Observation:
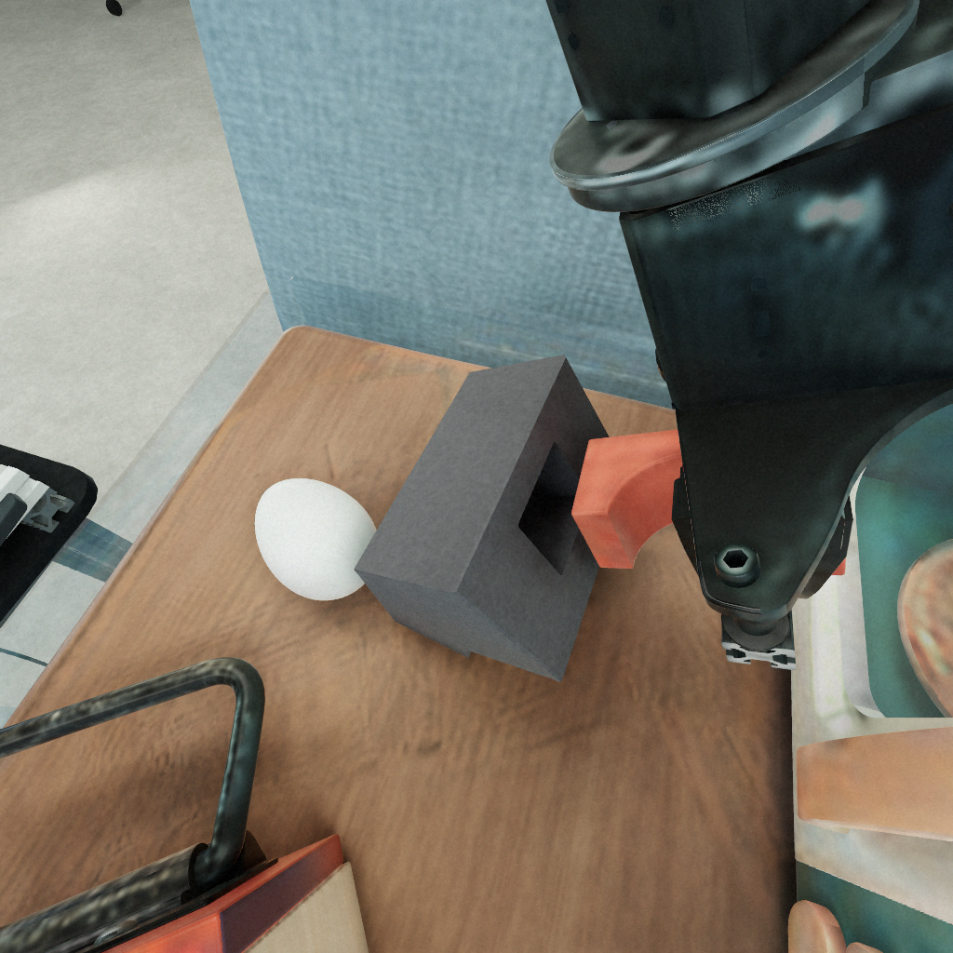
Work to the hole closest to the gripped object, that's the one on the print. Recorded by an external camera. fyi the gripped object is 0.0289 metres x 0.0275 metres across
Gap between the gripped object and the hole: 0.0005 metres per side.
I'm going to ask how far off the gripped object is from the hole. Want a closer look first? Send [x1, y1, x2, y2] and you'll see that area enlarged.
[390, 370, 680, 660]
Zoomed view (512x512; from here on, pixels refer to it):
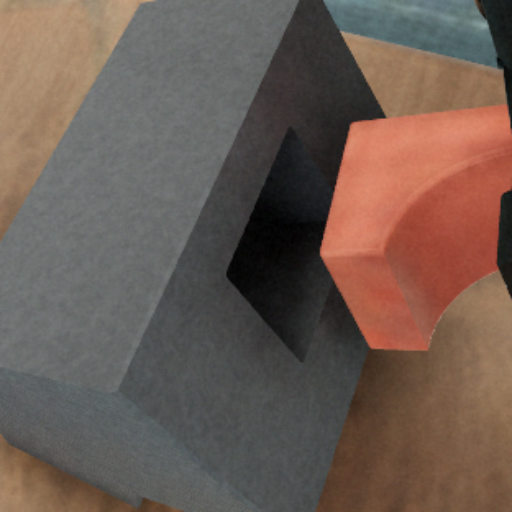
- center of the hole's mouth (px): (296, 246)
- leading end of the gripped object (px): (359, 235)
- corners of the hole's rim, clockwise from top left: (289, 124), (354, 222), (302, 364), (224, 275)
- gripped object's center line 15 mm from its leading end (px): (448, 231)
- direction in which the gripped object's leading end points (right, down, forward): [-0.84, 0.07, 0.54]
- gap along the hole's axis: 7 mm
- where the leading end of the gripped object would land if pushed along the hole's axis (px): (325, 233)
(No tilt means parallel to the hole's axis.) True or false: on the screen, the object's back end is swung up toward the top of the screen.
True
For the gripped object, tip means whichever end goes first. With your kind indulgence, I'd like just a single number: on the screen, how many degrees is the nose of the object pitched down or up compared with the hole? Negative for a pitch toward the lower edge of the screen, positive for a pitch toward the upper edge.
-5°
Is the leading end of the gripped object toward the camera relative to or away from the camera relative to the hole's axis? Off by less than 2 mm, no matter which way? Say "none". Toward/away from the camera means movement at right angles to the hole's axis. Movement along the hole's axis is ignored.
away
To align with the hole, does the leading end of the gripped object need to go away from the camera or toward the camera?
toward
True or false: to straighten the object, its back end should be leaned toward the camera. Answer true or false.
true
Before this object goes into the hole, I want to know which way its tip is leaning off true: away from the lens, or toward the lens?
Toward the lens
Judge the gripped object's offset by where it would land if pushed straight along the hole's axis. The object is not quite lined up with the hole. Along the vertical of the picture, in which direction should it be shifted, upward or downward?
Downward
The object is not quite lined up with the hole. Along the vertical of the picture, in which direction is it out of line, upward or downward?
Upward
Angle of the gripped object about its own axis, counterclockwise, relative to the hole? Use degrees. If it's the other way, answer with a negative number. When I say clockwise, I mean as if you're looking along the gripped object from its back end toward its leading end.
-4
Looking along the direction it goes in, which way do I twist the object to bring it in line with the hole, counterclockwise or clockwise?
Twist it 4° counterclockwise.
